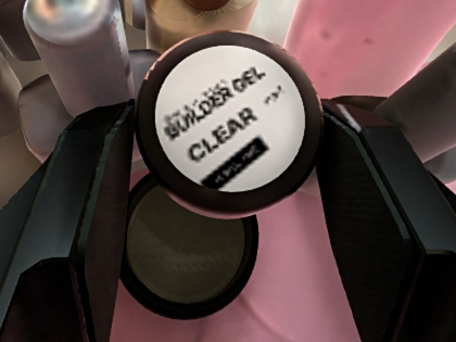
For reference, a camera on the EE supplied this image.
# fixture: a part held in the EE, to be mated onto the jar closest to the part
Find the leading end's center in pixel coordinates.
(225, 132)
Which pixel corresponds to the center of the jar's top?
(188, 231)
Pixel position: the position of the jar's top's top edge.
(190, 159)
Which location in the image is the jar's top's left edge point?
(115, 230)
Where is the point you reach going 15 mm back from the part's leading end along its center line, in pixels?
(231, 115)
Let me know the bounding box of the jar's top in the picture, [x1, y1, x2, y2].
[115, 160, 259, 311]
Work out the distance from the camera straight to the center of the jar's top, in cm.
11.0 cm
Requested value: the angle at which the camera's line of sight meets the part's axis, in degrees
13 degrees
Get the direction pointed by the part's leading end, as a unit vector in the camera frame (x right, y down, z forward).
[-0.05, 0.33, 0.94]
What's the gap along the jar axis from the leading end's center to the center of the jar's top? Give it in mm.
Can't tell exactly from nearly end-on: roughly 9 to 21 mm. A side view would settle it.
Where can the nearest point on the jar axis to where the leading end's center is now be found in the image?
(192, 224)
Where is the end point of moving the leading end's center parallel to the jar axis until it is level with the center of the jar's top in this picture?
(218, 147)
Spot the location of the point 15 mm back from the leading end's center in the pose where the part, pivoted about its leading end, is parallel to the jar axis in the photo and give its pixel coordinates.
(235, 108)
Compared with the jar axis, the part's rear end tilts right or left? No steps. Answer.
left
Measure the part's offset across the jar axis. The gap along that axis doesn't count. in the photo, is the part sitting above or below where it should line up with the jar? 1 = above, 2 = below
1
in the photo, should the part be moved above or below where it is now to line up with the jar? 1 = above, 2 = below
2
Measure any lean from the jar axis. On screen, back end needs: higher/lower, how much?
Higher, 6°
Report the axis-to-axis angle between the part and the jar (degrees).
6 degrees
